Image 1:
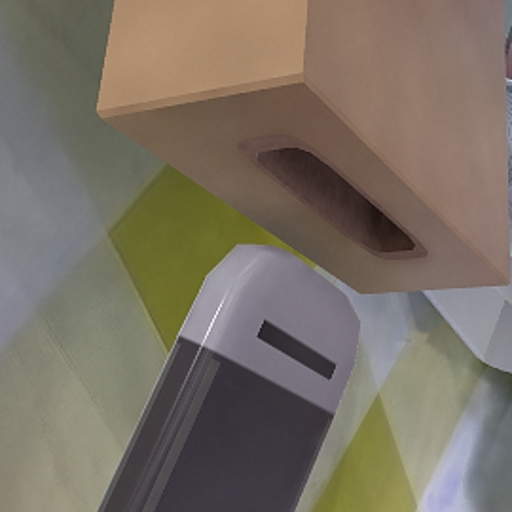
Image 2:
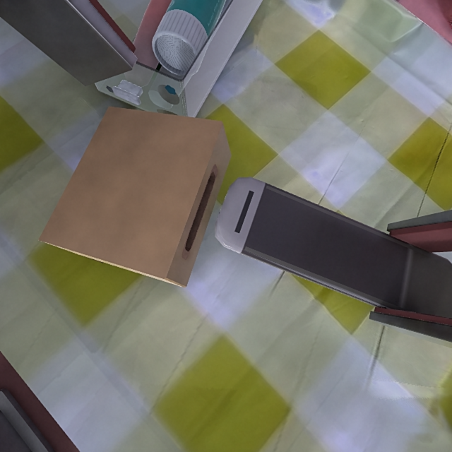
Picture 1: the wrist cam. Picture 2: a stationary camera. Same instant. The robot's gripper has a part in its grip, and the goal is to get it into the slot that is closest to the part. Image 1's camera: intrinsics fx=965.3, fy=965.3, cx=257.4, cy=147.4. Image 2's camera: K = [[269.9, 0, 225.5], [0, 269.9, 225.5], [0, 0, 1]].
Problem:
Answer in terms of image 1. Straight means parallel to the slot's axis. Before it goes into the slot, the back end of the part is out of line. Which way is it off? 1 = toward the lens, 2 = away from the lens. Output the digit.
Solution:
2
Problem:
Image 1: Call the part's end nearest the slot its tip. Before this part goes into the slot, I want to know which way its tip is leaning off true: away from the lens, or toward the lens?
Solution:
Toward the lens
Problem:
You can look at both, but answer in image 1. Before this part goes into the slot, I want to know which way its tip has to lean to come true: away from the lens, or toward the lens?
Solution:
Away from the lens
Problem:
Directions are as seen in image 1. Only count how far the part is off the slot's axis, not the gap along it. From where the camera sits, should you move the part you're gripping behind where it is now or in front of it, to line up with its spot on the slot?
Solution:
In front
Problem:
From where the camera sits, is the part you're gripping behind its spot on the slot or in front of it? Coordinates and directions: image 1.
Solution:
Behind
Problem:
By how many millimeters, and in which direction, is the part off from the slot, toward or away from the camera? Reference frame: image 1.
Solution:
9.8 mm away from the camera
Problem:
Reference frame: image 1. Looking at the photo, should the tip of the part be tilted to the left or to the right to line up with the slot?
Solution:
To the left.
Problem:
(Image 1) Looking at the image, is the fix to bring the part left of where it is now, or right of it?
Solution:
The fix is to bring it right.
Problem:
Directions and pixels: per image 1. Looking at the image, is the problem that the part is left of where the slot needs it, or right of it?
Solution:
It's left of it.
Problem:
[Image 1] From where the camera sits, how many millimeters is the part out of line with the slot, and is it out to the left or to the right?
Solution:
3.6 mm, to the left
